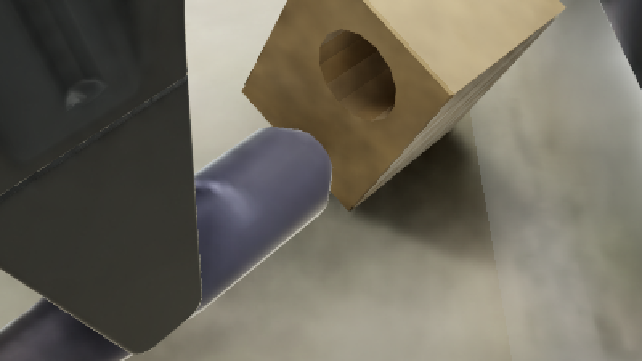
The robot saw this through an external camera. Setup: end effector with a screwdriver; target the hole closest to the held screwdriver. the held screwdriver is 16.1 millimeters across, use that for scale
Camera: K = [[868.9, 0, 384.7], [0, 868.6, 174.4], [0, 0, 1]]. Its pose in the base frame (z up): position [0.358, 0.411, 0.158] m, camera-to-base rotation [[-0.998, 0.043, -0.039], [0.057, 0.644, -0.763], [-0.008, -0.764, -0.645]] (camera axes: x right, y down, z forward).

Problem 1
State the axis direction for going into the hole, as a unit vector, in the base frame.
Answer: [-0.67, -0.74, 0.00]
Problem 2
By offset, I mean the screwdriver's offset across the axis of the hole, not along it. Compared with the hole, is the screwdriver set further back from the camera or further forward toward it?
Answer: Further forward
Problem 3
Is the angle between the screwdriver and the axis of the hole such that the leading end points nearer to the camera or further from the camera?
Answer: nearer
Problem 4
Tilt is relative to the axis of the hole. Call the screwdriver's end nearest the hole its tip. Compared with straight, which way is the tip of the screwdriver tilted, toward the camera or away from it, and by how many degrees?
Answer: Toward the camera, 1.7°
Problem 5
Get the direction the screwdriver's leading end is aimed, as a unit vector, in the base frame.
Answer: [-0.68, -0.73, 0.03]
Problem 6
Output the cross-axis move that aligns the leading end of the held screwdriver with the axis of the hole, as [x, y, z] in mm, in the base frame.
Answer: [4.0, -3.6, 3.5]
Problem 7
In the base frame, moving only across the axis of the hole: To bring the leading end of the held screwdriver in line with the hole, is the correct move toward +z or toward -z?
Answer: +z
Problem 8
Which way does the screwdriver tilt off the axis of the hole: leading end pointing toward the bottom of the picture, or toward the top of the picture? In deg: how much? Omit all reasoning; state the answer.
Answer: 1.0° up
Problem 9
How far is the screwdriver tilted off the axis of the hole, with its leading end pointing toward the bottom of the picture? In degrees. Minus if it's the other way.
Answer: -1.0
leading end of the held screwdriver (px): [310, 156]
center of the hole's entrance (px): [356, 76]
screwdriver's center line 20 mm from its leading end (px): [214, 228]
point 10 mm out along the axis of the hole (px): [316, 103]
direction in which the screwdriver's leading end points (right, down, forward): [0.63, -0.53, 0.57]
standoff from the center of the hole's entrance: 18 mm
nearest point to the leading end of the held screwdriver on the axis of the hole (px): [283, 125]
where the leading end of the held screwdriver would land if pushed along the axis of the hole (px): [381, 104]
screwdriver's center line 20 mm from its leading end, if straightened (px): [214, 225]
